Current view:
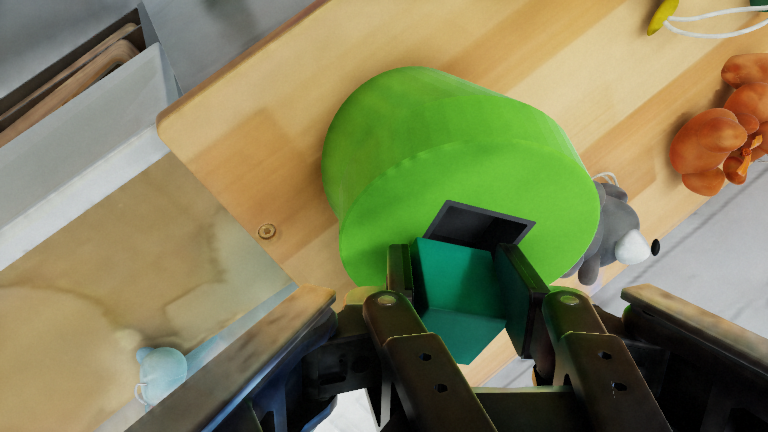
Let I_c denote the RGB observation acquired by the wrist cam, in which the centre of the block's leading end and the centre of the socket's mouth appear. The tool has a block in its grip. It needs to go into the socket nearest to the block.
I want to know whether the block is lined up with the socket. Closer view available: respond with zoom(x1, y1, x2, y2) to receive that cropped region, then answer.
zoom(320, 50, 630, 360)
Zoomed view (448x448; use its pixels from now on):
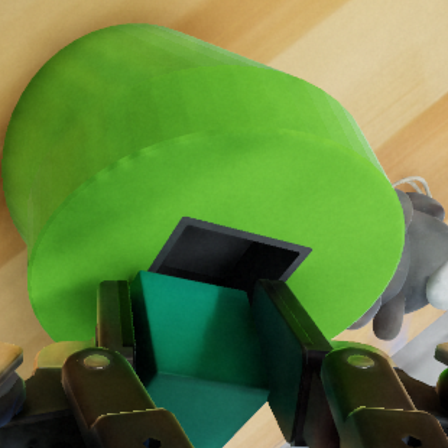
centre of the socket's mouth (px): (214, 280)
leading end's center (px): (168, 316)
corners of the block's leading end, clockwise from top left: (139, 268), (246, 290), (193, 358), (94, 341)
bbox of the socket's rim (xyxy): [132, 224, 301, 328]
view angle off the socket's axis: 50°
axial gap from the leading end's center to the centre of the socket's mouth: 2 mm
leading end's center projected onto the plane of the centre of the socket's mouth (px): (167, 311)
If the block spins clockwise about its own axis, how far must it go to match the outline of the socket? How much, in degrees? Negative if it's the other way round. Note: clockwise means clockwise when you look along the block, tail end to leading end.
0
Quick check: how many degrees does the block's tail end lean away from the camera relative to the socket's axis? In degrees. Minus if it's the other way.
0
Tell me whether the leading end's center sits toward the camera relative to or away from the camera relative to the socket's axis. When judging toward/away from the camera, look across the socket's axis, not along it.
away
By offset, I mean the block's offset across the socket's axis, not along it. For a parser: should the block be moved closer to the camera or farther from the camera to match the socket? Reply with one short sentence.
It should be moved closer to the camera.
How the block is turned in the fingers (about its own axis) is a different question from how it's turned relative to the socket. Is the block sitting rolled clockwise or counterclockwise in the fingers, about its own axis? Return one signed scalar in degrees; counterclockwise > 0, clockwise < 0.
-18
